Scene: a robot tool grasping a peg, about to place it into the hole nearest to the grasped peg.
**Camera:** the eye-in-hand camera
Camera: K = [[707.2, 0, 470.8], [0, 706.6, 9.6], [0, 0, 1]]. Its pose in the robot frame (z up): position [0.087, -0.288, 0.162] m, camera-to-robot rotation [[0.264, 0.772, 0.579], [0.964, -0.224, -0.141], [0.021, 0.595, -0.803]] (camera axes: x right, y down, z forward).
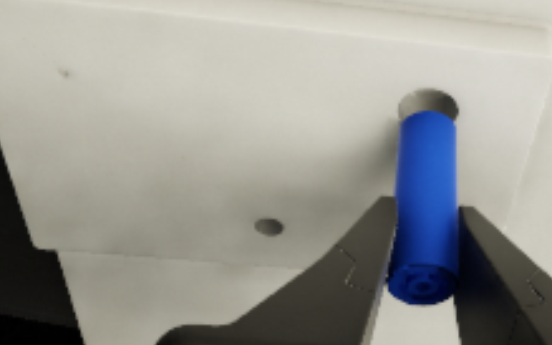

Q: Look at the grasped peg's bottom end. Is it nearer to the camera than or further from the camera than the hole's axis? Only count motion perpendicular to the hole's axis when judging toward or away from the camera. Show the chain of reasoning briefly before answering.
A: Leading end at [427, 130], hole at [427, 111]
Gap along the axis ≈ 1.9 mm
Pushed straight in, it lands at [428, 125]
Its miss has a component of 14.4 px further from the camera
Scale that way ≈ 2.54 px/mm
Offset = 14.4 / 2.54 = 5.7 mm
Answer: further

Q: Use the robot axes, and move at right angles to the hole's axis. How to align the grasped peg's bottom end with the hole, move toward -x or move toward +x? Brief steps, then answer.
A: Move to the right ≈ -0.2 mm, along [0.33, 0.95, 0.00]
Move further from the camera ≈ -5.7 mm, along [0.95, -0.33, 0.00]
x: -0.2 × 0.33 + -5.7 × 0.95 = -5.5 mm
Answer: -x

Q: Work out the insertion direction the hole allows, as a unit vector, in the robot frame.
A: [0.00, 0.00, -1.00]

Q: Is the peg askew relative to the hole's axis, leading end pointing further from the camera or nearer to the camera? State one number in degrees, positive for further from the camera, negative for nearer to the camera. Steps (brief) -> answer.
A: If it were straight, the peg would be seen about 46° from end-on
It's seen about 45° from end-on
Its tail end leans 46 - 45 = 1° nearer to the camera, so its leading end points further from the camera
Answer: 1

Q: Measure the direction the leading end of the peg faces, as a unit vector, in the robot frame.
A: [0.01, -0.01, -1.00]
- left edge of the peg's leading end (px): [398, 129]
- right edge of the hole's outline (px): [458, 112]
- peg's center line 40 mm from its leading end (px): [423, 253]
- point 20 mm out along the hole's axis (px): [425, 167]
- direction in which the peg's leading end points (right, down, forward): [-0.03, -0.58, 0.81]
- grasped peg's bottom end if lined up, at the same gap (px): [427, 116]
